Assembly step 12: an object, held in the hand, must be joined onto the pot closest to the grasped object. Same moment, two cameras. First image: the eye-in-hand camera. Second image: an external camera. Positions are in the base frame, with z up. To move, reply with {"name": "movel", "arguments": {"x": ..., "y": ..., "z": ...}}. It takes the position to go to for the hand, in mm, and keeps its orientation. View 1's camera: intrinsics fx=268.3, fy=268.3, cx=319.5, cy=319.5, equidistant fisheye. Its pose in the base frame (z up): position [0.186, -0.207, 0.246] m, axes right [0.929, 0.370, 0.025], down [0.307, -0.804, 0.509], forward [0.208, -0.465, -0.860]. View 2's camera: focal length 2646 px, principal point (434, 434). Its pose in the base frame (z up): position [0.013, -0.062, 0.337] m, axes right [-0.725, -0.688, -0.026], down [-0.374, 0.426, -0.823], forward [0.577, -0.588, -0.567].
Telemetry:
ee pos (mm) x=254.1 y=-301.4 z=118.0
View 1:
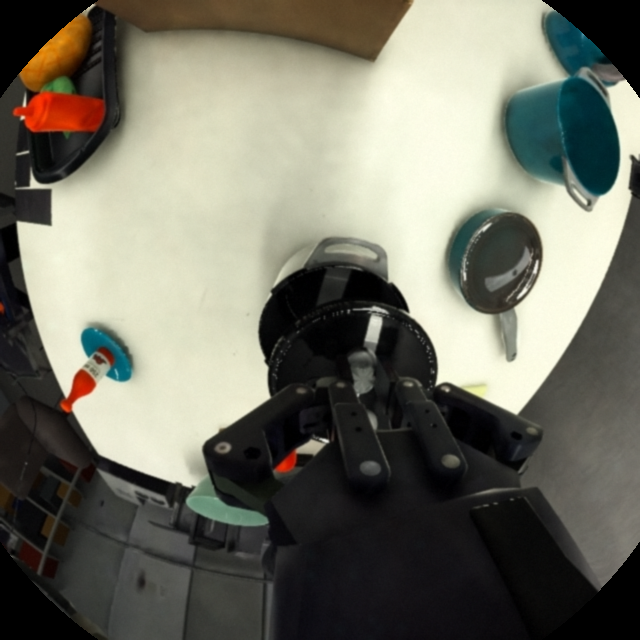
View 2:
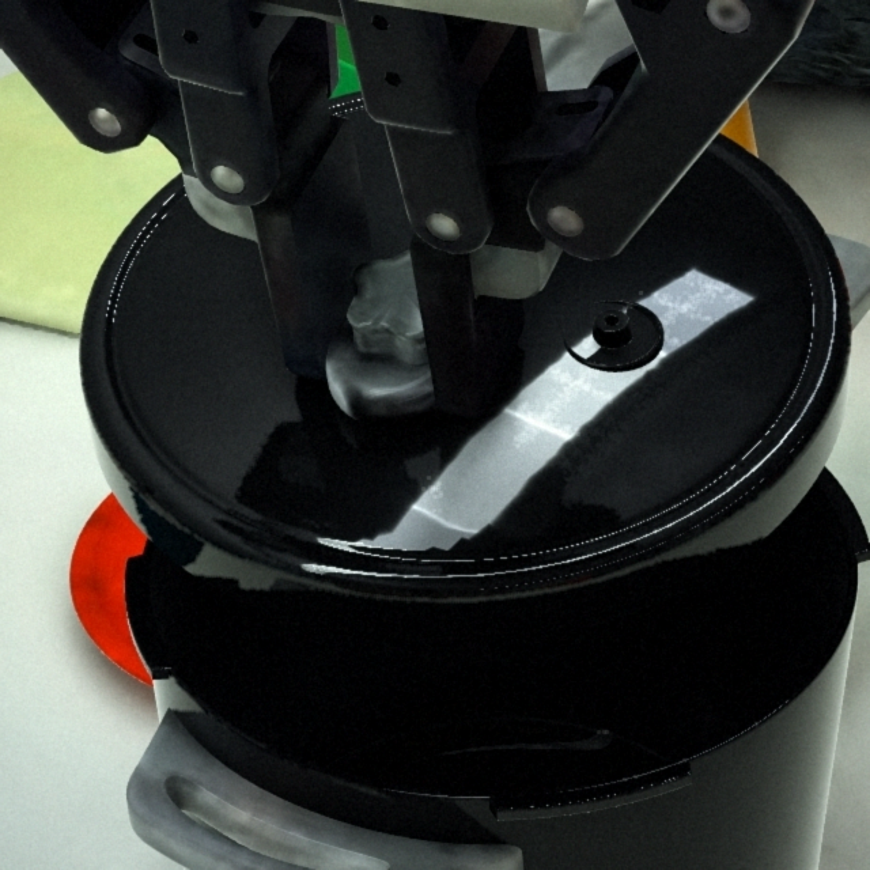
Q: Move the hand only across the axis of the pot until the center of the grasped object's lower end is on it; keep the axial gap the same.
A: {"name": "movel", "arguments": {"x": 233.5, "y": -286.1, "z": 118.0}}
